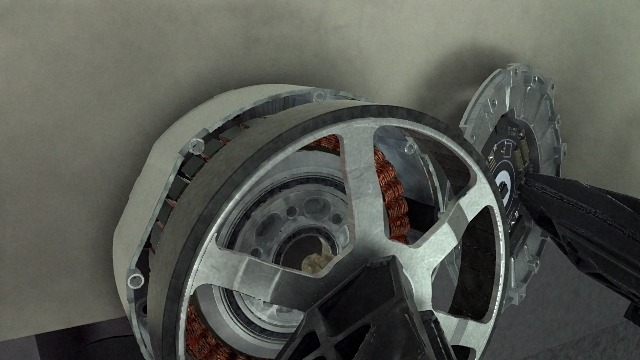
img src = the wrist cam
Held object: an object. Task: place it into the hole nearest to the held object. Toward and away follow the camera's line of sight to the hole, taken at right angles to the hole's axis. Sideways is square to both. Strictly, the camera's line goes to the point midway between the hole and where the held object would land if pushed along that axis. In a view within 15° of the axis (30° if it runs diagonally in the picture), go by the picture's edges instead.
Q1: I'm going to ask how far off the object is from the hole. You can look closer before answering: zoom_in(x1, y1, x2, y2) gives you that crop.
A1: zoom_in(230, 180, 350, 300)
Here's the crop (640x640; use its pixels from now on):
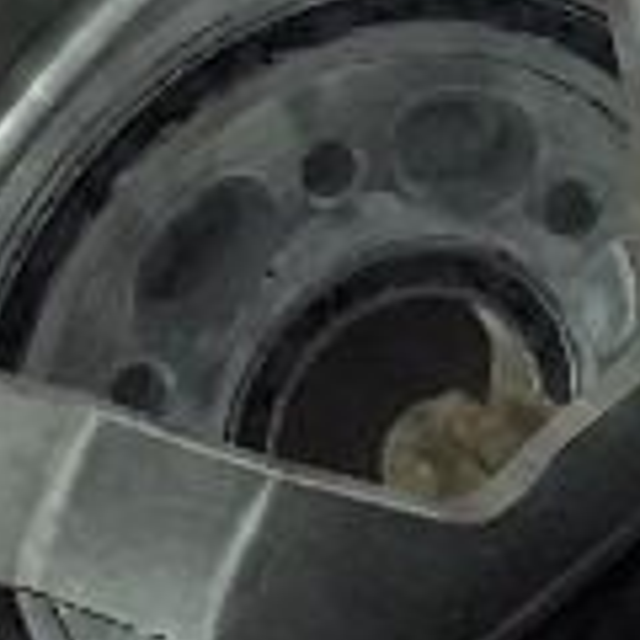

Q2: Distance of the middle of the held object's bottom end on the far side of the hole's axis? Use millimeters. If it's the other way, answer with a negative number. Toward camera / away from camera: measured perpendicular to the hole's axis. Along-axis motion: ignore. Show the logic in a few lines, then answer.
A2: Leading end at (437, 454), hole at (409, 435)
Gap along the axis ≈ 9.5 mm
Pushed straight in, it lands at (349, 389)
Its miss has a component of 75.3 px to the near side
Scale that way ≈ 16.09 px/mm
Offset = 75.3 / 16.09 = 4.7 mm
Final answer: -4.7
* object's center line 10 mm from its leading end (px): (538, 529)
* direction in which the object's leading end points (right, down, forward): [-0.47, -0.20, 0.86]
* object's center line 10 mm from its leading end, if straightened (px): (542, 530)
